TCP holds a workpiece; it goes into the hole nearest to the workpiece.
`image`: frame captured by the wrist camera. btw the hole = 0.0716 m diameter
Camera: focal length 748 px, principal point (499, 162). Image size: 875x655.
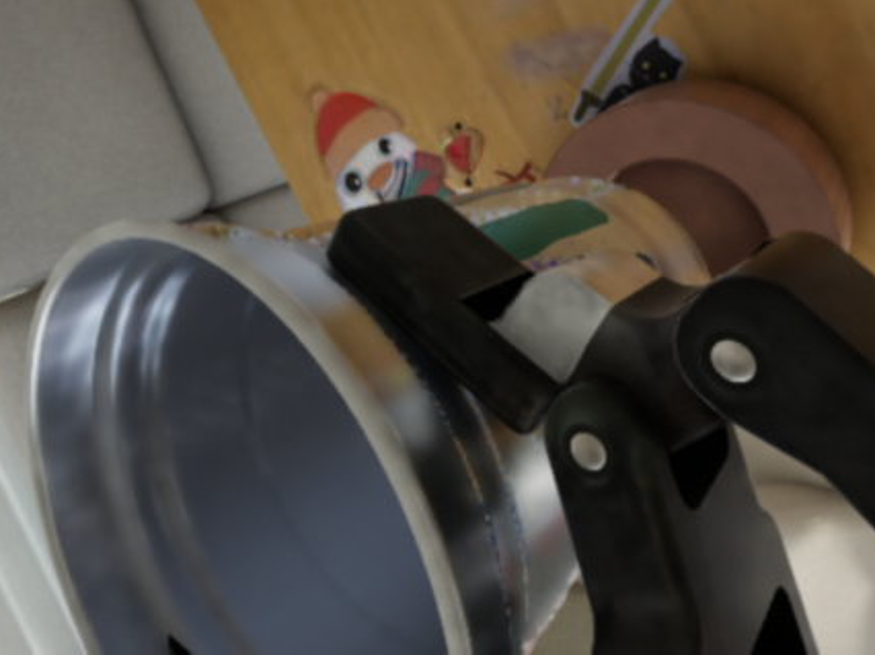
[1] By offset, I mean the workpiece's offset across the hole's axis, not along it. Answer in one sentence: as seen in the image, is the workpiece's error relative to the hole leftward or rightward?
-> Its error is rightward.
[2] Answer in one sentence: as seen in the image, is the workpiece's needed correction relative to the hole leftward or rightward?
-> Its needed correction is leftward.
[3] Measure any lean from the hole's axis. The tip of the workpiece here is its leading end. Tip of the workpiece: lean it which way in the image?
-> Left
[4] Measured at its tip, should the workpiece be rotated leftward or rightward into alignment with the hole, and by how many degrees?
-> Leftward, 6.5°
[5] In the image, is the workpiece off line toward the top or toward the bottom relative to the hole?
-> Toward the top
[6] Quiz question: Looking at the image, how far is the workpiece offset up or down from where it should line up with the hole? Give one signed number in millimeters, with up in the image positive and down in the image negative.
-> +19.8 mm
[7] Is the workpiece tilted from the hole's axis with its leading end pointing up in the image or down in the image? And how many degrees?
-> down, 5.9°
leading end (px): (599, 297)
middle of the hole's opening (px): (672, 250)
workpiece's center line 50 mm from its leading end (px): (494, 366)
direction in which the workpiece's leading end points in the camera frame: [0.57, -0.15, 0.81]
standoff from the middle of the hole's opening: 0.0830 m
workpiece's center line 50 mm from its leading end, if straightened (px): (516, 395)
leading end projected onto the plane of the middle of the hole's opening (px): (681, 201)
